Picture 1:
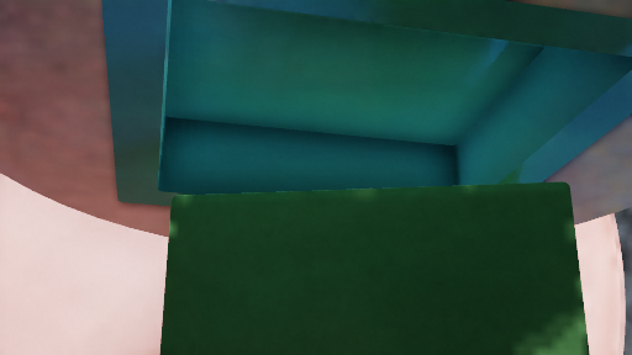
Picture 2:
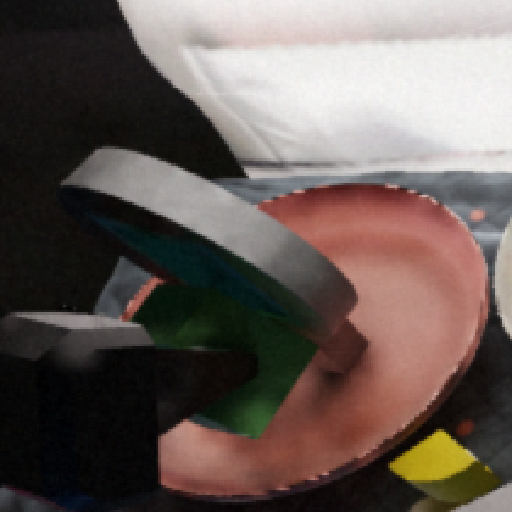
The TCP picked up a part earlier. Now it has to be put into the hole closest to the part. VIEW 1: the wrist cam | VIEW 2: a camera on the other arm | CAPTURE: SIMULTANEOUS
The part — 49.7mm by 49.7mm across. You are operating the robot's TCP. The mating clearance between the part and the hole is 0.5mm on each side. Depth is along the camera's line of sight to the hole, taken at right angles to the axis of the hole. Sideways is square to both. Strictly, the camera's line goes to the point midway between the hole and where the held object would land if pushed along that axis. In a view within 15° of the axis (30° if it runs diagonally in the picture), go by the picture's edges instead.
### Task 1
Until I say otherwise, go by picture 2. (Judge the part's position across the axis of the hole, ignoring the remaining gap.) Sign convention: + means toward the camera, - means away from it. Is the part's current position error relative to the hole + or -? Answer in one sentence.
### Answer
The error is -.
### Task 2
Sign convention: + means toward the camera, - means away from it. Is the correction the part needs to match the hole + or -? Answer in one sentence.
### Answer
The correction is +.
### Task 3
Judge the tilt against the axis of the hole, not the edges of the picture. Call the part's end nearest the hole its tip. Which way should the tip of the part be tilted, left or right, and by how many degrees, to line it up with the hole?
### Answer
Right, 3 degrees
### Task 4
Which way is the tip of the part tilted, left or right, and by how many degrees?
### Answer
Left, 3 degrees
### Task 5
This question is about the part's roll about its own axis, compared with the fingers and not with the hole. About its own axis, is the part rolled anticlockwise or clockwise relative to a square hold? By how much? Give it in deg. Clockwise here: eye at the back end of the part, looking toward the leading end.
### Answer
Anticlockwise, 10 degrees
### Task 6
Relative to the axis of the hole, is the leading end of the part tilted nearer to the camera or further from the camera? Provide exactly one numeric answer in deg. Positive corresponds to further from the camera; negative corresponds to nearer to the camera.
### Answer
-2
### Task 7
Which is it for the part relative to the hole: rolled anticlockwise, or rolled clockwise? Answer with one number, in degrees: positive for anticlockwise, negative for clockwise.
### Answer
20
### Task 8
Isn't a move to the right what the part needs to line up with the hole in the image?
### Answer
No
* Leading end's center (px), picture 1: (373, 237)
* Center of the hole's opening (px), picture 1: (356, 137)
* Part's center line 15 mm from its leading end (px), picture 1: (376, 334)
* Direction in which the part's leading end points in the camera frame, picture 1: [0.00, -0.94, 0.33]
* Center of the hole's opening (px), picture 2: (203, 274)
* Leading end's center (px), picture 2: (241, 315)
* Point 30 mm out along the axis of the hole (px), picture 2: (155, 328)
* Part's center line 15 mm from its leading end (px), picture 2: (221, 342)
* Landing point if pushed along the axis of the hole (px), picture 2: (250, 303)
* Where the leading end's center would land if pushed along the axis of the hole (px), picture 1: (372, 196)
